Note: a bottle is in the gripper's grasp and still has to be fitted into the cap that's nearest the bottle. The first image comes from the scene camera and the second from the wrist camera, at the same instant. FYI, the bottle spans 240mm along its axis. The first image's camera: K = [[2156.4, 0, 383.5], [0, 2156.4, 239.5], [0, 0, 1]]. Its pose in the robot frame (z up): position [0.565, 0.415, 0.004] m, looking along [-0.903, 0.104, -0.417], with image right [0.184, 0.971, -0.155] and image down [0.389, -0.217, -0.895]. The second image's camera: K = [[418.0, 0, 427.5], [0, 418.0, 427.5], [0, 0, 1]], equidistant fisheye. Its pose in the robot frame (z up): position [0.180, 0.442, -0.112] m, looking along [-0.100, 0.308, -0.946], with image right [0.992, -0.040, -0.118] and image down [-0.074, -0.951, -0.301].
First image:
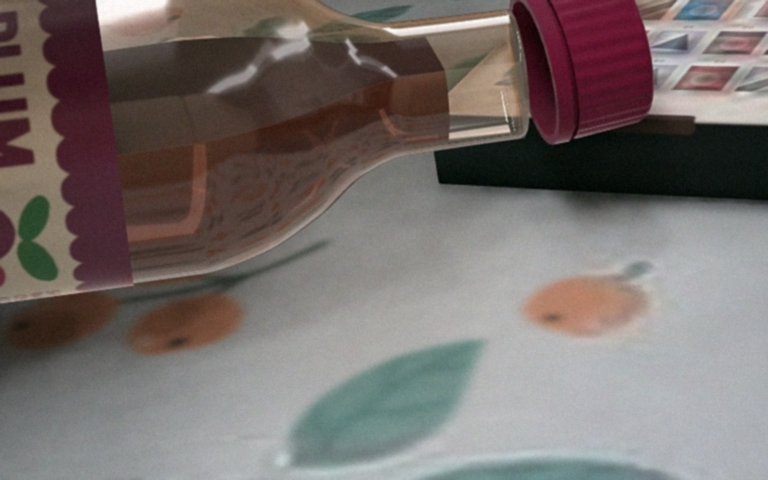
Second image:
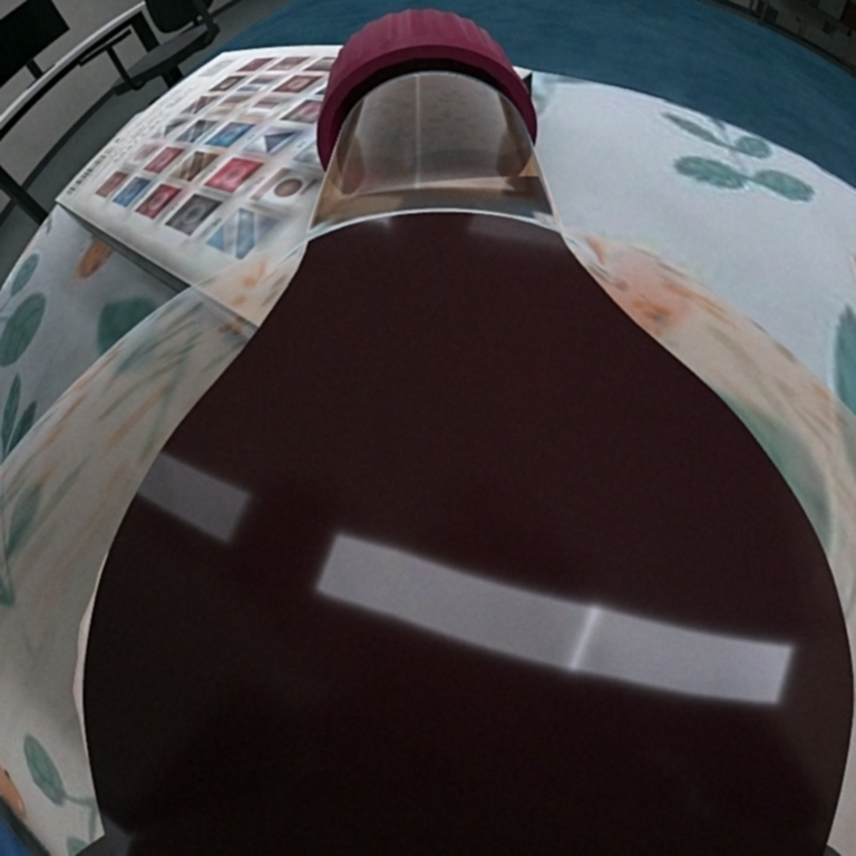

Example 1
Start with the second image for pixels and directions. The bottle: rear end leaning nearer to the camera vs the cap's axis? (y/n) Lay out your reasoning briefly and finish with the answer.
If it were straight, the bottle would be seen about 36° from end-on
It's seen about 30° from end-on
Its rear end leans 36 - 30 = 6° nearer to the camera, so its leading end points further from the camera
Final answer: Yes
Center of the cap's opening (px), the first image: [534, 68]
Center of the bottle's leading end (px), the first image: [515, 73]
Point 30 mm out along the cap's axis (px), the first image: [386, 105]
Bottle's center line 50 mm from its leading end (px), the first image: [260, 106]
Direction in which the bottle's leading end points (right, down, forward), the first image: [0.98, -0.13, 0.12]
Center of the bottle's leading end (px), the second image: [433, 156]
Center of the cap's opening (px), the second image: [428, 142]
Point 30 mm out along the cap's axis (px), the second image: [458, 316]
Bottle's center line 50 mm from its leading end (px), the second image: [449, 580]
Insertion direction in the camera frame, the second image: [-0.10, -0.95, 0.30]
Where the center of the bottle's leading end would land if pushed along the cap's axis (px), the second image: [430, 141]
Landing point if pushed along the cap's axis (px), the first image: [534, 68]
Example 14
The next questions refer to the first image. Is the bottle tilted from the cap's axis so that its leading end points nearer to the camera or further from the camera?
Nearer
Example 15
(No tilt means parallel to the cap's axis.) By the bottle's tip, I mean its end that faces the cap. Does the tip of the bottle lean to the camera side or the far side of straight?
It leans to the camera side, by 2°.
